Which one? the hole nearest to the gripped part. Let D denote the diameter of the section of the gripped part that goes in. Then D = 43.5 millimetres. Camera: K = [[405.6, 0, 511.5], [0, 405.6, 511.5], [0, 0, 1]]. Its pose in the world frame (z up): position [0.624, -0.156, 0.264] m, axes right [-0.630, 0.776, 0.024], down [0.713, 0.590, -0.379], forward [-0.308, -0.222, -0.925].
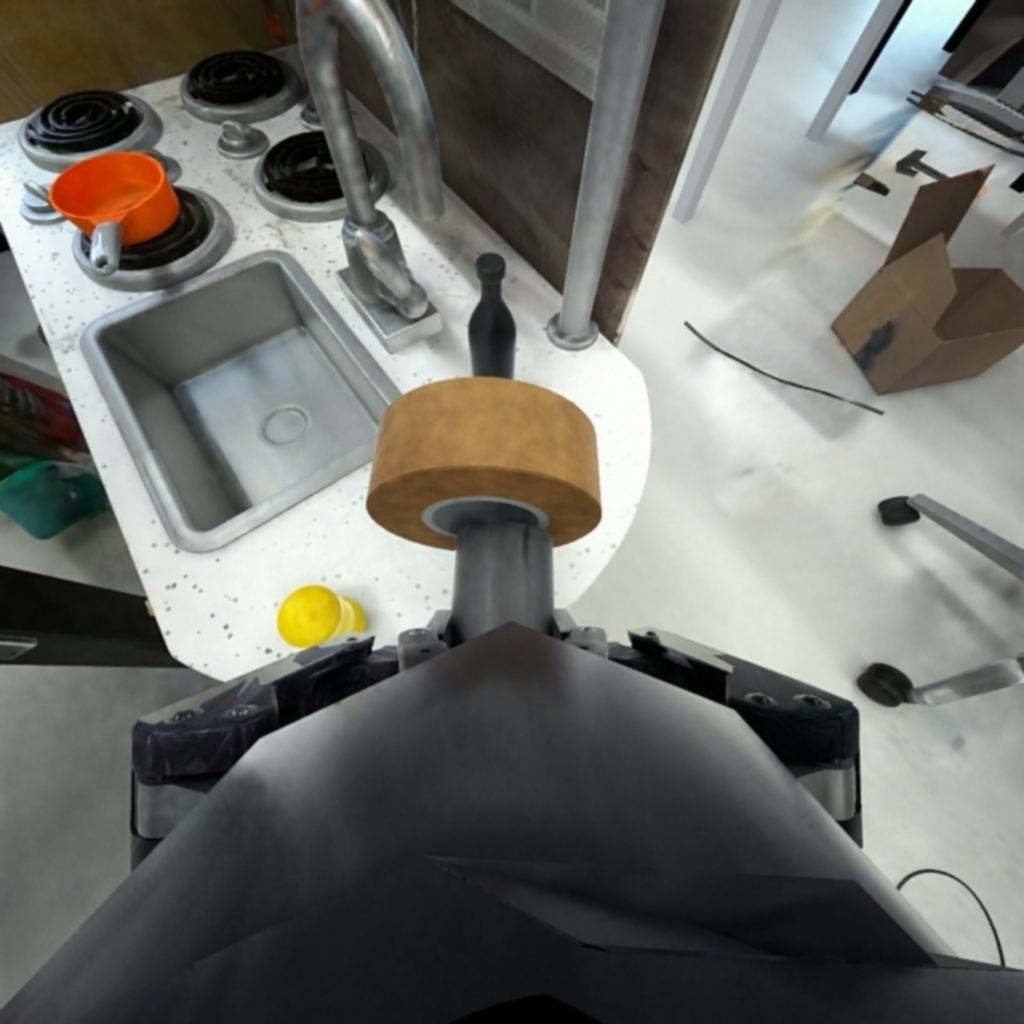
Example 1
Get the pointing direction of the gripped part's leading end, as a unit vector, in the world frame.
[-0.79, -0.62, -0.01]

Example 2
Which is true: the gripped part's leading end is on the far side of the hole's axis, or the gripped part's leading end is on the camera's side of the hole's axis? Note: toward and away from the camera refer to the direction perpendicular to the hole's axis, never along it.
Far side

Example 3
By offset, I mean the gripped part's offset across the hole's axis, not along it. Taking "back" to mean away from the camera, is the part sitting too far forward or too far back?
too far back

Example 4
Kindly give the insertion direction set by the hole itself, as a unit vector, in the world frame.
[-0.79, -0.62, 0.00]

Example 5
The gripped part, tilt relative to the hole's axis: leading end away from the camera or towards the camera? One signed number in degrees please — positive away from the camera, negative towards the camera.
0

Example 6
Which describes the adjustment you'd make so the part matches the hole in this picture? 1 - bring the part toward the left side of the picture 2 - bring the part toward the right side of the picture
1

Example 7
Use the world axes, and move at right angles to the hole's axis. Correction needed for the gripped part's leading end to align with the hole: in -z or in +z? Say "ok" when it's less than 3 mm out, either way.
+z
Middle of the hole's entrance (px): (485, 522)
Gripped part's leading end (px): (504, 538)
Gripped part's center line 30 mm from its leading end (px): (503, 605)
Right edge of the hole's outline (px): (538, 524)
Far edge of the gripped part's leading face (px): (503, 552)
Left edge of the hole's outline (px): (432, 520)
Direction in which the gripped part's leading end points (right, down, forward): [0.01, -0.92, 0.38]
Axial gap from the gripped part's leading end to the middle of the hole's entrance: 1.5 mm
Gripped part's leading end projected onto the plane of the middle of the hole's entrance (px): (504, 535)
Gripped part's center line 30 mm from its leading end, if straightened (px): (503, 605)
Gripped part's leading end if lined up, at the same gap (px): (485, 525)
